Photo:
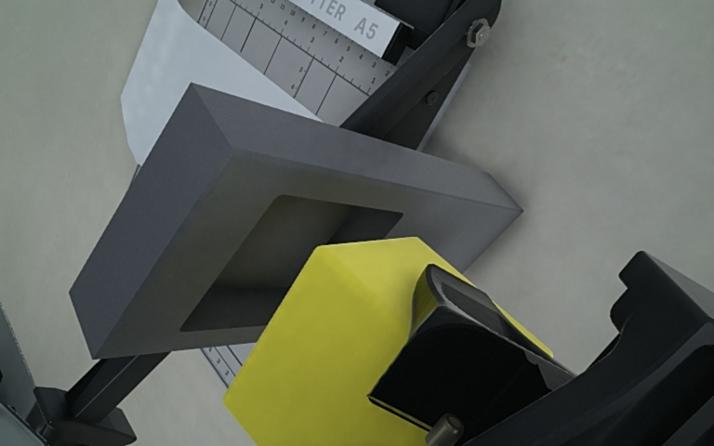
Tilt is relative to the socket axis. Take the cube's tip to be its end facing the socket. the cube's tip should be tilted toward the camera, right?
no
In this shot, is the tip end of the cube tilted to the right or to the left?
It's tilted to the left.
